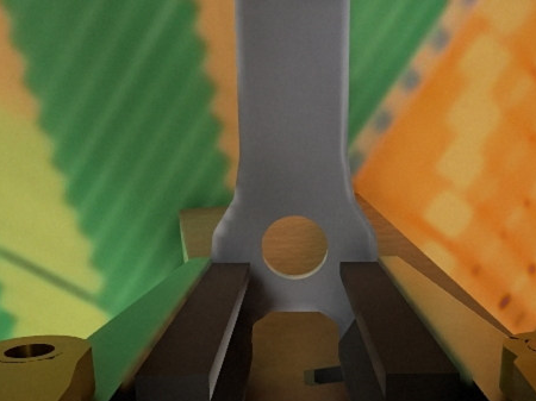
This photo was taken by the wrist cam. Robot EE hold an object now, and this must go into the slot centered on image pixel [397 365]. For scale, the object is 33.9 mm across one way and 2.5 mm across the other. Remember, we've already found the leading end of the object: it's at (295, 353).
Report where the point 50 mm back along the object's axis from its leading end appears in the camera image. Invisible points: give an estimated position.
(293, 111)

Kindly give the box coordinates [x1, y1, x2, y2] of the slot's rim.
[313, 349, 481, 382]

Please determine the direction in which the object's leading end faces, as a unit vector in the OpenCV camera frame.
[0.00, 0.88, 0.48]

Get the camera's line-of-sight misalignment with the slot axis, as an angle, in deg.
59°

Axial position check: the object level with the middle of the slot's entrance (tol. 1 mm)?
yes

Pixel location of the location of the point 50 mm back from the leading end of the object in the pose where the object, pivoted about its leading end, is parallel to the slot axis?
(288, 112)

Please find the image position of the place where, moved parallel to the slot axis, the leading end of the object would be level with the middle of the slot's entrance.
(295, 356)

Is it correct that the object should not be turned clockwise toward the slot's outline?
Yes

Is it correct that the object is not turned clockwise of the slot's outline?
No

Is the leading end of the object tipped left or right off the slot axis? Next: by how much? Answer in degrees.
left, 1°

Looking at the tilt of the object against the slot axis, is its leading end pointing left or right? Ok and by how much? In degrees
left, 1°

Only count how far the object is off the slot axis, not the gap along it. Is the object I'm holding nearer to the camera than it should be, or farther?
It's farther than it should be.

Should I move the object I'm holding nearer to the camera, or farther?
I should move it nearer.

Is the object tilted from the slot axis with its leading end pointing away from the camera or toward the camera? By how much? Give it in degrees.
toward, 1°

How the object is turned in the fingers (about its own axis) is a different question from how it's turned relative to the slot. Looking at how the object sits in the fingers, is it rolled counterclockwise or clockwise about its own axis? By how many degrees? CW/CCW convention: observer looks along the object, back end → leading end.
0°
